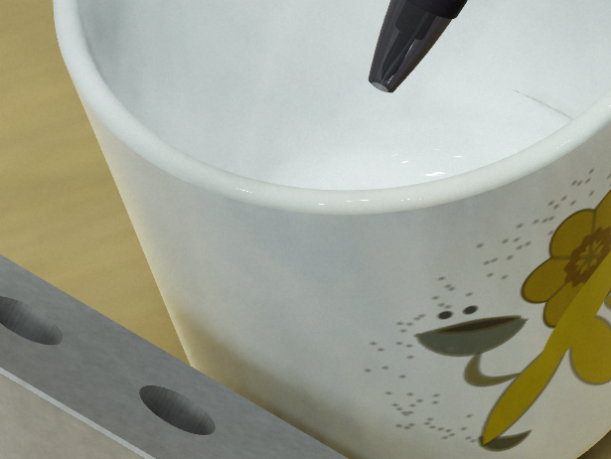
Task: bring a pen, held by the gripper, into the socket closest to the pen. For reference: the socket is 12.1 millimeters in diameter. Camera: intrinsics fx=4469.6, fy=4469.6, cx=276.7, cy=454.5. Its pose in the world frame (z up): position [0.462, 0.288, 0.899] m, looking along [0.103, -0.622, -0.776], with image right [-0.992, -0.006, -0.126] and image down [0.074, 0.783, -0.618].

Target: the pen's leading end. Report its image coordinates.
(379, 87)
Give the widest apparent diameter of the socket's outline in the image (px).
85 px
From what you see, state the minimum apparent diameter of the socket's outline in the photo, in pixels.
31 px
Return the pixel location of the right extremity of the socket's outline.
(214, 431)
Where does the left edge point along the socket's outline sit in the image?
(140, 389)
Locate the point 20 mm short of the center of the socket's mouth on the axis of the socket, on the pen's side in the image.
(242, 294)
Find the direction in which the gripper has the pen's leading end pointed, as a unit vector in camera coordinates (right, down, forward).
[-0.44, 0.82, 0.38]
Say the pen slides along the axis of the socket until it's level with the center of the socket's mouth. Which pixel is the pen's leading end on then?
(196, 413)
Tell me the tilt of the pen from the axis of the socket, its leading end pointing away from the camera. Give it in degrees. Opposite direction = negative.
1
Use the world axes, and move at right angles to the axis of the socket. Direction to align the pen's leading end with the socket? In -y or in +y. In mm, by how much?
+y, 1.1 mm
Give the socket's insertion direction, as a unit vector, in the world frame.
[0.55, 0.41, -0.72]
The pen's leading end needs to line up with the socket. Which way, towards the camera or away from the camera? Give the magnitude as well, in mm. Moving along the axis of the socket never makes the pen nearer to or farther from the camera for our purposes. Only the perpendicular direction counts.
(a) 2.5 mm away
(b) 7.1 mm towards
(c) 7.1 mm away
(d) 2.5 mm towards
d
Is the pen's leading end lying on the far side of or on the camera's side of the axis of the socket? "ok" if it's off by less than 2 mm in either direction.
Far side
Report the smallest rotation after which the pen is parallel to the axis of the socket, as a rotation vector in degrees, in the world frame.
[0, -1, 0]
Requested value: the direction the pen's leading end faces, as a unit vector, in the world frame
[0.53, 0.41, -0.74]
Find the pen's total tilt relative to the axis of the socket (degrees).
1°
